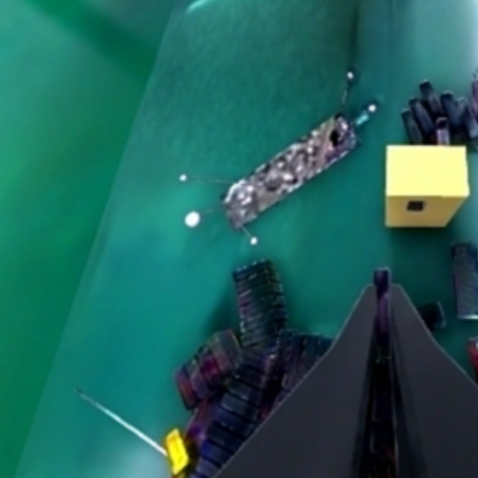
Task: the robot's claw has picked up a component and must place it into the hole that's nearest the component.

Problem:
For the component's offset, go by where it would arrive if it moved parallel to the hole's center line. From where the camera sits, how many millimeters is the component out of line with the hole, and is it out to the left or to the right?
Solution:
10.9 mm, to the left
